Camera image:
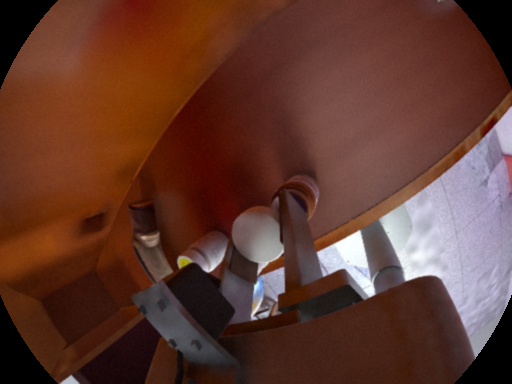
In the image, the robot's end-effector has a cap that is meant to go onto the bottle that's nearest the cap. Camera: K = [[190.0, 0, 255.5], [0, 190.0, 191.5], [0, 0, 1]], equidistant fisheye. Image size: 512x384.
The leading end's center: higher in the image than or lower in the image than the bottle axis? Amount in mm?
lower, 8.3 mm
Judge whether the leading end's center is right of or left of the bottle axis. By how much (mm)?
left, 11.9 mm
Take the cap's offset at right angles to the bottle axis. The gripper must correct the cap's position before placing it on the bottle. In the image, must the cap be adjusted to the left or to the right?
To the right
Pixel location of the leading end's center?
[262, 232]
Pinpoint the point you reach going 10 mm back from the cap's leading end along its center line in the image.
[257, 238]
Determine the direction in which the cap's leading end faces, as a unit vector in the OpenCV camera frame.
[0.35, -0.19, 0.92]
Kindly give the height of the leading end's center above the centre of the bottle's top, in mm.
22.9 mm
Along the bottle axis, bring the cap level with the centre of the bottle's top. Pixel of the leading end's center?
[273, 219]
